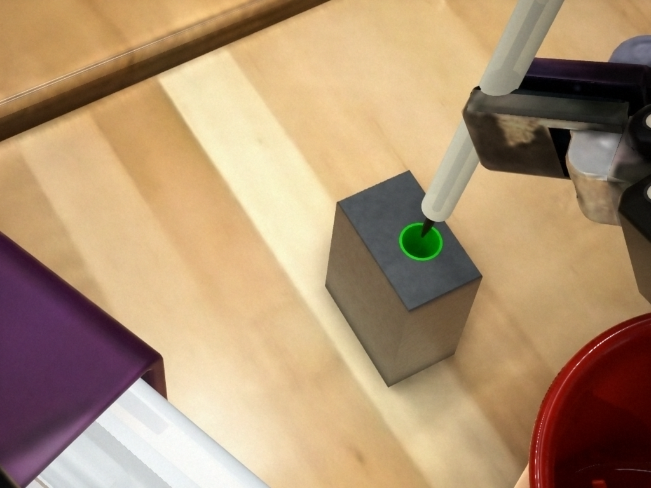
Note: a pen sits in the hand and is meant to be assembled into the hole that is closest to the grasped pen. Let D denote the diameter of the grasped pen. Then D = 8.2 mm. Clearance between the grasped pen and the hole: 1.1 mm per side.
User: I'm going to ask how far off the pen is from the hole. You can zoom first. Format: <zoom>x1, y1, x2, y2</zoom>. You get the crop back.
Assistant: <zoom>360, 190, 470, 300</zoom>
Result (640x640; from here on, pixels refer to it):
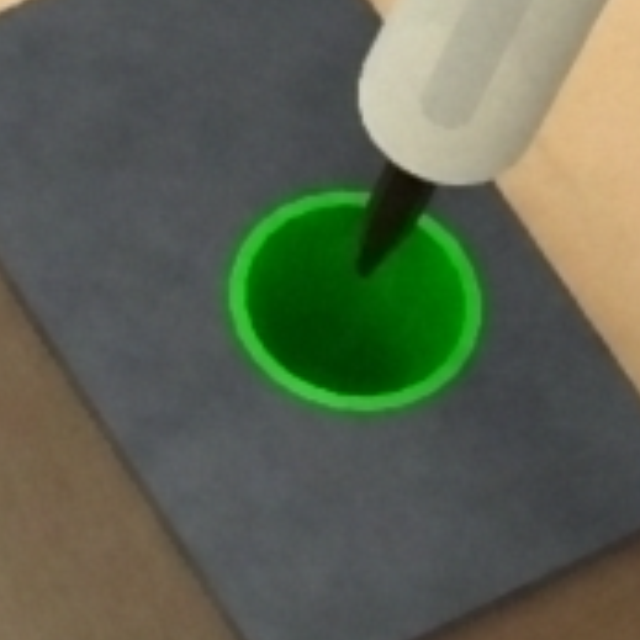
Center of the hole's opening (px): (355, 299)
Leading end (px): (363, 270)
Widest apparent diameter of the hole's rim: 223 px
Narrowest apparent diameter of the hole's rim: 190 px
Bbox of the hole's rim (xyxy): [245, 204, 465, 396]
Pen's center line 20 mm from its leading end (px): (468, 60)
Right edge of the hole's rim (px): (463, 328)
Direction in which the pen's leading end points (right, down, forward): [-0.16, 0.45, 0.88]
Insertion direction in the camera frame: [-0.07, 0.50, 0.87]
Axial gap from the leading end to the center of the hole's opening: 2.3 mm
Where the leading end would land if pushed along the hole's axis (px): (357, 294)
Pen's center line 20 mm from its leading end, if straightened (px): (423, 41)
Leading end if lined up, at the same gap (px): (361, 275)
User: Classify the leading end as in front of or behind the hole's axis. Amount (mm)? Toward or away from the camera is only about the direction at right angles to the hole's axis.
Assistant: Behind, 0.3 mm
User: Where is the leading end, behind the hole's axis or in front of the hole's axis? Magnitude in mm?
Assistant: Behind, 0.3 mm
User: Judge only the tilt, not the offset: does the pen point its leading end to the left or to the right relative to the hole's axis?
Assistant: Left
